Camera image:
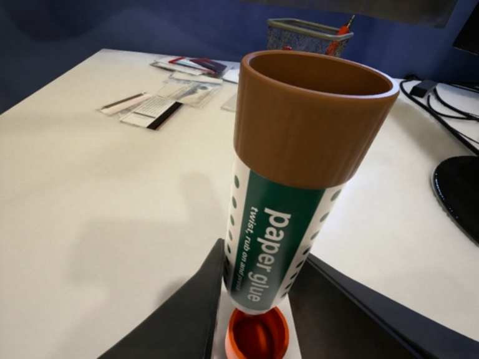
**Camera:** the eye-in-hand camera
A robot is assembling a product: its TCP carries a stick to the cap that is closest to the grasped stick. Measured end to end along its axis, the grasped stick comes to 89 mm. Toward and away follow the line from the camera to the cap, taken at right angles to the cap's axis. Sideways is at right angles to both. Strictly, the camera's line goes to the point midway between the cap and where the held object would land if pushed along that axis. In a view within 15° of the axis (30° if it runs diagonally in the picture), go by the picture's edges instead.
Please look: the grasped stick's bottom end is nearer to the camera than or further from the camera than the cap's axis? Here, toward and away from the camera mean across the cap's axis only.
Further
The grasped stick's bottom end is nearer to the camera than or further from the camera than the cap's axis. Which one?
Further
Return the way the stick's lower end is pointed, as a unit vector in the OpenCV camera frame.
[-0.10, 0.75, 0.65]
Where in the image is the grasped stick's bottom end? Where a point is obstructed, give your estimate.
(252, 285)
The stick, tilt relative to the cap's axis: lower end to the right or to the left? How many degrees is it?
Right, 1°
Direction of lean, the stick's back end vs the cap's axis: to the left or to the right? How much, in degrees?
Left, 1°
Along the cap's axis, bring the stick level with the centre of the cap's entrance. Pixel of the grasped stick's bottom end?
(246, 304)
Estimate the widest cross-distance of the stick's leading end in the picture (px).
56 px
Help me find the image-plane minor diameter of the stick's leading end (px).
51 px
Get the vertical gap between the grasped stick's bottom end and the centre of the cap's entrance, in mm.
21.1 mm
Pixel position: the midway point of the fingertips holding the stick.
(251, 245)
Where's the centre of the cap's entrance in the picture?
(259, 329)
